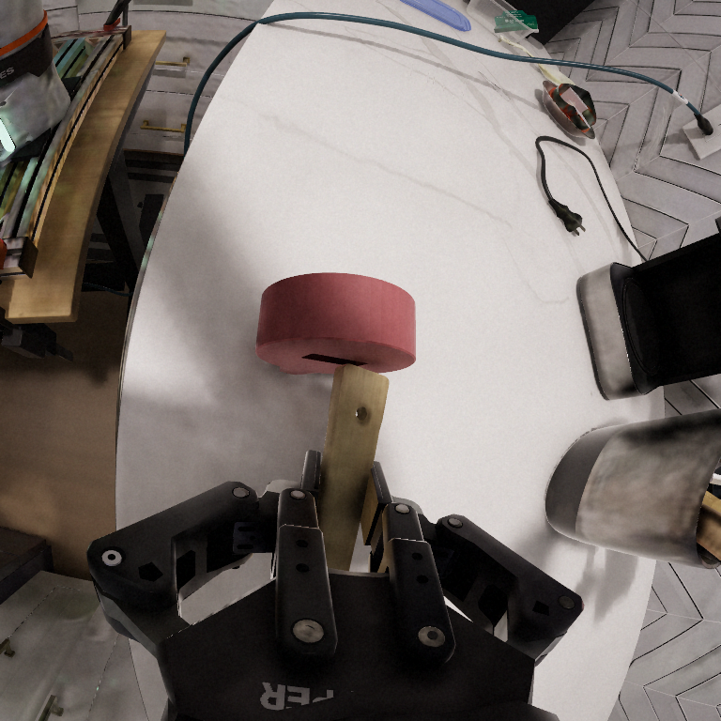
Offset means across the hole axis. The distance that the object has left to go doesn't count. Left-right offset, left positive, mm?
-13 mm
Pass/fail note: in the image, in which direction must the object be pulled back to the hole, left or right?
Left
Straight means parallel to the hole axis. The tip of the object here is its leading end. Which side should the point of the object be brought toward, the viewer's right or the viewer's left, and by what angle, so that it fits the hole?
The viewer's left, 7°
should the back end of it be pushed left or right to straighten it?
right
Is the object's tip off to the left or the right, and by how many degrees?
The right, 7°
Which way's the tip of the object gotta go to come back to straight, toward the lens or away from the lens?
Toward
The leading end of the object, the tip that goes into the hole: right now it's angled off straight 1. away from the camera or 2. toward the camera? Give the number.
1
